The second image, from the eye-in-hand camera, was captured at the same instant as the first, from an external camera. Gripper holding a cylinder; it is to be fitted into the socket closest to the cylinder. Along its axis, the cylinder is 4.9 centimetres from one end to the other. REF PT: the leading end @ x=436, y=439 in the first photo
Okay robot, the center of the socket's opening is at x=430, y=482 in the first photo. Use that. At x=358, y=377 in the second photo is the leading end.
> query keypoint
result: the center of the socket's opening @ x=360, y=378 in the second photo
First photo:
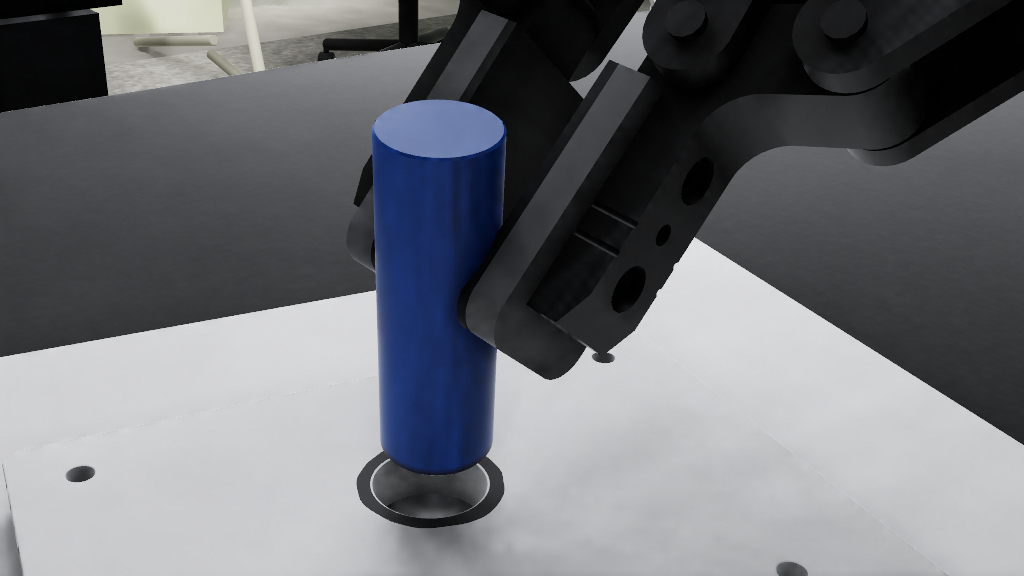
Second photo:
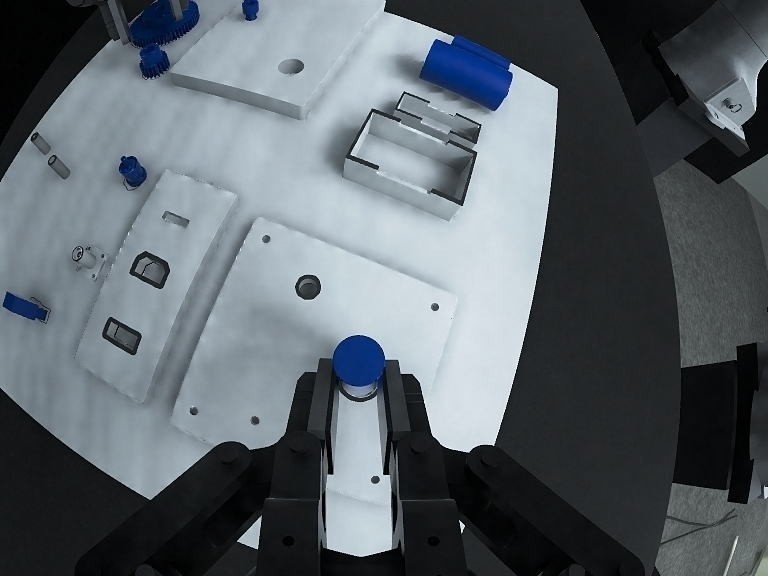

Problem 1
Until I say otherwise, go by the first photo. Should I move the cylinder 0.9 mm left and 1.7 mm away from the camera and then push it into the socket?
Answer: No. Swing the cylinder's tail end 8.6 degrees away from the camera, pivoting on its leading end. Then make that move, and guide it straight in.

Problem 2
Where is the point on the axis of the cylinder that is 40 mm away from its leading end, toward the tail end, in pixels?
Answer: x=438, y=193

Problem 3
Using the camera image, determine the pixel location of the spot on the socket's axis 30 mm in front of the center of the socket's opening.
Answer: x=431, y=298

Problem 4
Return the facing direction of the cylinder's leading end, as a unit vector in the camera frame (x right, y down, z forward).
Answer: [-0.04, 0.83, 0.56]

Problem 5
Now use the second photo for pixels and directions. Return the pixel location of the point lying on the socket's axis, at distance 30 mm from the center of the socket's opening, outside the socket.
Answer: x=369, y=378

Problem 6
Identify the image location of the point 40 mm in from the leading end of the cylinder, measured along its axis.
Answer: x=358, y=364

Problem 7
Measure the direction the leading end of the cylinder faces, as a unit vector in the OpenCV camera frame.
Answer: [-0.07, 0.35, 0.93]

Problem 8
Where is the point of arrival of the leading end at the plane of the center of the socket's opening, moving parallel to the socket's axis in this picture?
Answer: x=356, y=377

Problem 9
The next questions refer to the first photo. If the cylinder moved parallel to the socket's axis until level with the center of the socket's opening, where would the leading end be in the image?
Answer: x=436, y=488

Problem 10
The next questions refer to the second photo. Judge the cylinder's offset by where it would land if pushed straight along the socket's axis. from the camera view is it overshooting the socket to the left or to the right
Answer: to the left

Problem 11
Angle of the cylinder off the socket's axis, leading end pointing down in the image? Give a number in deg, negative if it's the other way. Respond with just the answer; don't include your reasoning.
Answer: 5.9

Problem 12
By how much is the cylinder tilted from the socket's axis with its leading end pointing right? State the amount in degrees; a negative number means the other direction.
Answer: 6.3

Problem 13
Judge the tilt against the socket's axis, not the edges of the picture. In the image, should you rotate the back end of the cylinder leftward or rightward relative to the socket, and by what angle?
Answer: Rightward, 6.3°
